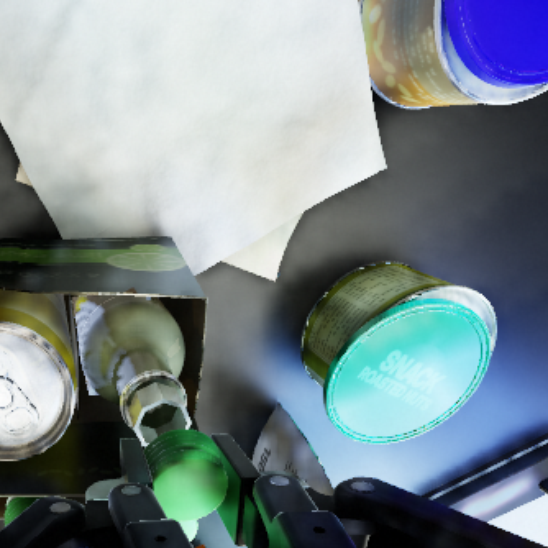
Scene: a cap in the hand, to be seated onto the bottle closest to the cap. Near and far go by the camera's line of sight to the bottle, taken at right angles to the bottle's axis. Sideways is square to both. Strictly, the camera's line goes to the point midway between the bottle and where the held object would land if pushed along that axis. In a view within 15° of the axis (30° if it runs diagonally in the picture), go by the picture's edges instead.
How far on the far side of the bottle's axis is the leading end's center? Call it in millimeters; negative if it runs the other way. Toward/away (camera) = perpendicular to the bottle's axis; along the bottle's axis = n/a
+2.4

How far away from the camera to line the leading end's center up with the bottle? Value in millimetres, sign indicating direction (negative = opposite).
-2.4

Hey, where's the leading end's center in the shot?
x=177, y=459

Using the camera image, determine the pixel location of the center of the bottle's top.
x=162, y=426

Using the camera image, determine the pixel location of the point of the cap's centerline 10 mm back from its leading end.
x=183, y=478

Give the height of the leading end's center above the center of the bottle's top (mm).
19.3

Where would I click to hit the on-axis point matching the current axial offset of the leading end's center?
x=174, y=454
